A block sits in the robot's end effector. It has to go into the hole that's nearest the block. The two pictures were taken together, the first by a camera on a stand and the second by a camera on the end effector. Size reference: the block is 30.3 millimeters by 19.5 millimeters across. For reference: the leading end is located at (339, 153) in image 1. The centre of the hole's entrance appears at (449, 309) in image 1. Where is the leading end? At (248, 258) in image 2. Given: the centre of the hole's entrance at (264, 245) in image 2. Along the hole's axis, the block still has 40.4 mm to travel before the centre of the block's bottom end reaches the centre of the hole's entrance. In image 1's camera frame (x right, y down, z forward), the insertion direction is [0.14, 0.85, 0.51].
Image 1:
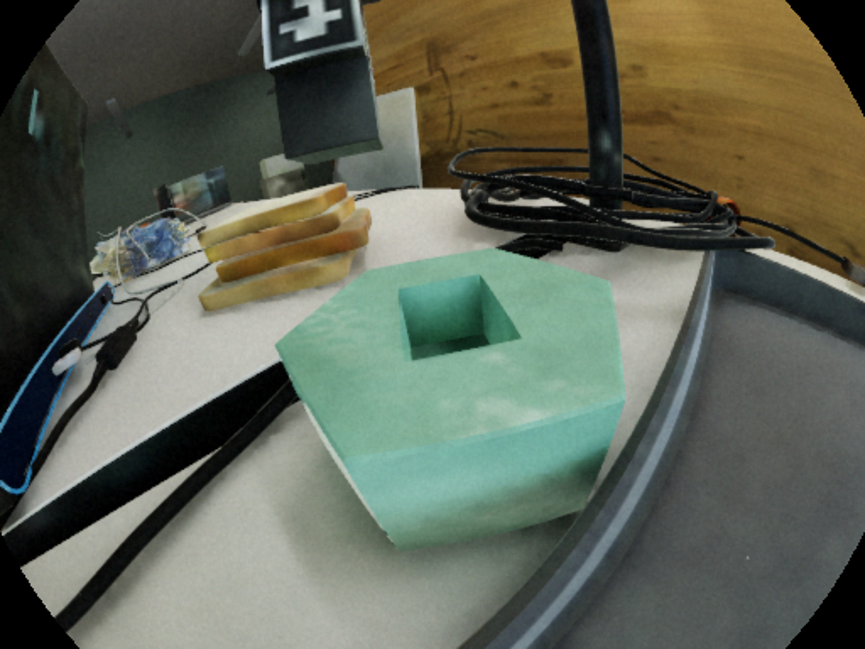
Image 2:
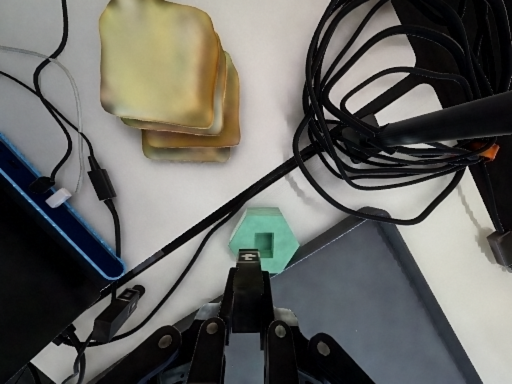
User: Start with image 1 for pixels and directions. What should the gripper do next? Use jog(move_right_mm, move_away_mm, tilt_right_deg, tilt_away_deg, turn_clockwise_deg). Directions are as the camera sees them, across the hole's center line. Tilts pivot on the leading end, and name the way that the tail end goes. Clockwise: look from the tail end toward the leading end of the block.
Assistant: jog(18.4, -8.3, -1, -6, -1)
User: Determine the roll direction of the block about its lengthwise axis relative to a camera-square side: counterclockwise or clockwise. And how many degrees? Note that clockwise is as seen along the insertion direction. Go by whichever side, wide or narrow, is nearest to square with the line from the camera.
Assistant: 9 degrees clockwise
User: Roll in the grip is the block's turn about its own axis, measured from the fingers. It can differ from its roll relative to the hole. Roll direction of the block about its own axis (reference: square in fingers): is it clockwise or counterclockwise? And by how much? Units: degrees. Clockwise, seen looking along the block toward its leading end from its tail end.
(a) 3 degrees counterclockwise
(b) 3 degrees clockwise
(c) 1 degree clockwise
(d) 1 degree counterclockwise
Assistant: a
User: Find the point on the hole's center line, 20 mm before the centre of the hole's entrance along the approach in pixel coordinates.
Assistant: (438, 229)
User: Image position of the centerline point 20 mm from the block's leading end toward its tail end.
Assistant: (328, 74)
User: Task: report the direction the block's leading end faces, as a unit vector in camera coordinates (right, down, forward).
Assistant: [0.13, 0.90, 0.41]
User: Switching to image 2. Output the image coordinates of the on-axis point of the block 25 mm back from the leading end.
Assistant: (248, 271)
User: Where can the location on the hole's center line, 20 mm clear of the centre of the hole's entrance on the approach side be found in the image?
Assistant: (265, 254)
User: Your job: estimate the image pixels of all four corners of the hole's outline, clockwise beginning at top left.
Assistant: (254, 232), (274, 232), (273, 258), (254, 258)
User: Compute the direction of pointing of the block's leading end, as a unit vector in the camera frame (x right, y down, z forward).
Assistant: [-0.04, -0.06, 1.00]
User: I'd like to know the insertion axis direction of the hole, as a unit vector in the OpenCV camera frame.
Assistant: [-0.02, -0.17, 0.98]
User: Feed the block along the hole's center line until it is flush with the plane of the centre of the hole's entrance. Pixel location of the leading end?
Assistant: (249, 239)
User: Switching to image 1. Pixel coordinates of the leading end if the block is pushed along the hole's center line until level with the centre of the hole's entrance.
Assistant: (374, 308)
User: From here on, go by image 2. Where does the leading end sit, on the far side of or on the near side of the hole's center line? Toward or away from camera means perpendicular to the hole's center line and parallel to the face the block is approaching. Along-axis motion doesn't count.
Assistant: Near side
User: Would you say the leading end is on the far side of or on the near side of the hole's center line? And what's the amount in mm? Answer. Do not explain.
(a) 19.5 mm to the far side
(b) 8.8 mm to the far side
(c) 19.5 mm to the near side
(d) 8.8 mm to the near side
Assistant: d
